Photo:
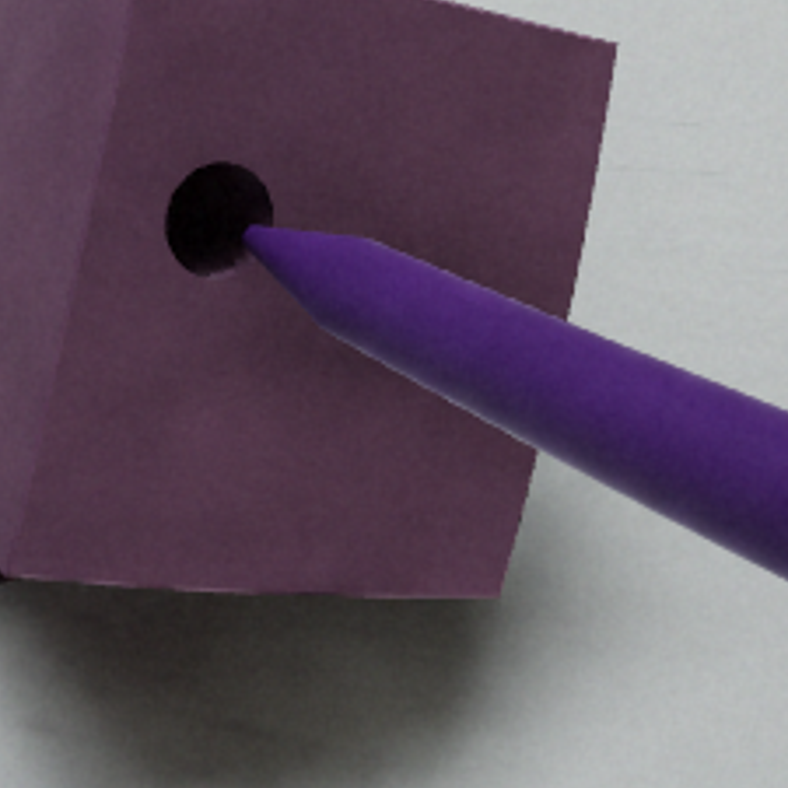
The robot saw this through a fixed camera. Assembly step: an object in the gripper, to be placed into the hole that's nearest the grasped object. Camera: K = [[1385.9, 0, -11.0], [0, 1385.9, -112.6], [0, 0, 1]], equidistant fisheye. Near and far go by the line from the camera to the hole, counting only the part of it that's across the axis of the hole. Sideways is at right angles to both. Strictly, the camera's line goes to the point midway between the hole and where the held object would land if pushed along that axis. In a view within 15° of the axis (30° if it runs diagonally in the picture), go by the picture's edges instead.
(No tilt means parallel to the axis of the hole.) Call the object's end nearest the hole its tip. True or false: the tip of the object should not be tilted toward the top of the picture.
True

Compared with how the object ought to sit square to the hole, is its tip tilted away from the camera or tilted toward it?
Toward it

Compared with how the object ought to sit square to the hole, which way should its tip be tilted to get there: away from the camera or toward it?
Away from the camera

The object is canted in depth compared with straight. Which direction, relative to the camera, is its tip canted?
Toward the camera
